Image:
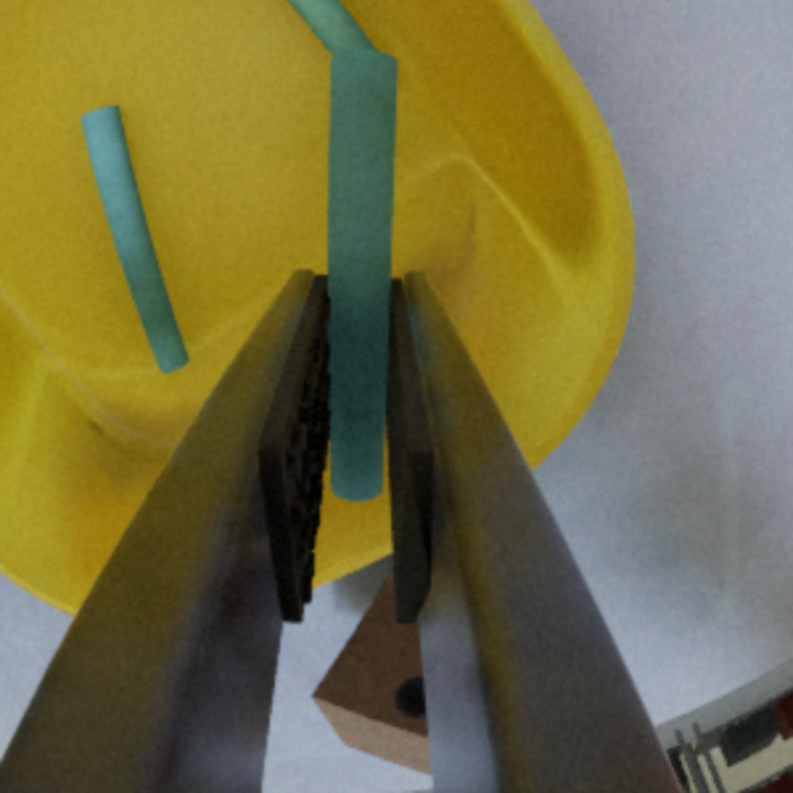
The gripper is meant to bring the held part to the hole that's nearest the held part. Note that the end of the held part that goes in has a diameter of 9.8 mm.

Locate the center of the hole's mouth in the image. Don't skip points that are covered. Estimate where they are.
(419, 696)
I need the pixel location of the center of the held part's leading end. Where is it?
(356, 489)
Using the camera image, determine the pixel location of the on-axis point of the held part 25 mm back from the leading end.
(357, 353)
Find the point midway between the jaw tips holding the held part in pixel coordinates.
(358, 341)
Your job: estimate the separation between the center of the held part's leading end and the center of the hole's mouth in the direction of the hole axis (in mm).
72.3
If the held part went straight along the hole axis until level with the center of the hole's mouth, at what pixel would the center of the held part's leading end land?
(418, 682)
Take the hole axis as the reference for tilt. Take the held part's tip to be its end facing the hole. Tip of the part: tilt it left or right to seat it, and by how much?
Right by 15°
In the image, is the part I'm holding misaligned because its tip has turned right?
No
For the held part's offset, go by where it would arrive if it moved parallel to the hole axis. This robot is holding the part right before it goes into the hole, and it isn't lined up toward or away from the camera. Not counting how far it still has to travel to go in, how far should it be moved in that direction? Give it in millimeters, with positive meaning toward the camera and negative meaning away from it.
+4.7 mm
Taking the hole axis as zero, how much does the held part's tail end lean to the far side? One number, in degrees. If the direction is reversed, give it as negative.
+9
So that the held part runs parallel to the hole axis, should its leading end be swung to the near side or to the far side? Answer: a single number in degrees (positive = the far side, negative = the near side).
+9
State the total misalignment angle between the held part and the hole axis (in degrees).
17
